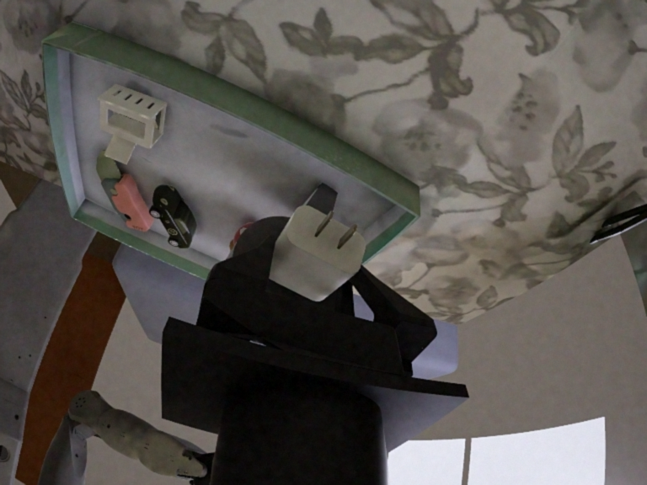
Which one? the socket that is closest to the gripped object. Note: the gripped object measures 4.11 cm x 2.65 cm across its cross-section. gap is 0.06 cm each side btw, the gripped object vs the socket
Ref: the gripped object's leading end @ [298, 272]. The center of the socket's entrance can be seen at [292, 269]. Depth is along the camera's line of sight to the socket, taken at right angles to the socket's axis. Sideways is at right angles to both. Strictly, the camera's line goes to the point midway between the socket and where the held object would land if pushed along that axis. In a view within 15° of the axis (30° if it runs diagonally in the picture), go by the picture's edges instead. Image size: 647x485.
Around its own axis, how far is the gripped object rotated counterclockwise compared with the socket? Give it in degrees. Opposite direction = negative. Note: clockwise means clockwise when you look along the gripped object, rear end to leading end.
2
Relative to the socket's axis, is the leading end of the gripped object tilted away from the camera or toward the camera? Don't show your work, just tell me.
Away
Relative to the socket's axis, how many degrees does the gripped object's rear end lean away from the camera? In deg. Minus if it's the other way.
-3
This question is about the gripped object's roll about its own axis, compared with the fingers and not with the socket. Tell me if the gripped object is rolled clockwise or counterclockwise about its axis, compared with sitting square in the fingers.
Clockwise
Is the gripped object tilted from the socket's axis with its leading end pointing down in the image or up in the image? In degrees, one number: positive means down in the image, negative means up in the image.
4
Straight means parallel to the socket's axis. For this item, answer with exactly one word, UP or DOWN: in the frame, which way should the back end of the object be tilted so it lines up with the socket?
DOWN
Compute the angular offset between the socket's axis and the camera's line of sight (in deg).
34°
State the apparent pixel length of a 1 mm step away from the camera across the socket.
1.4
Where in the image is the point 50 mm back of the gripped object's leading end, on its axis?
[335, 230]
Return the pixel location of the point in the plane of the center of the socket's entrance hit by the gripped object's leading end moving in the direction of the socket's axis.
[294, 275]
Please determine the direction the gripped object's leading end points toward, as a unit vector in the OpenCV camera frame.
[-0.41, 0.47, 0.78]
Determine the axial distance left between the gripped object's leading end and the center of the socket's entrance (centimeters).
0.59 cm
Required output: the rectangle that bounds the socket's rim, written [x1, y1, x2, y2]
[258, 239, 324, 300]
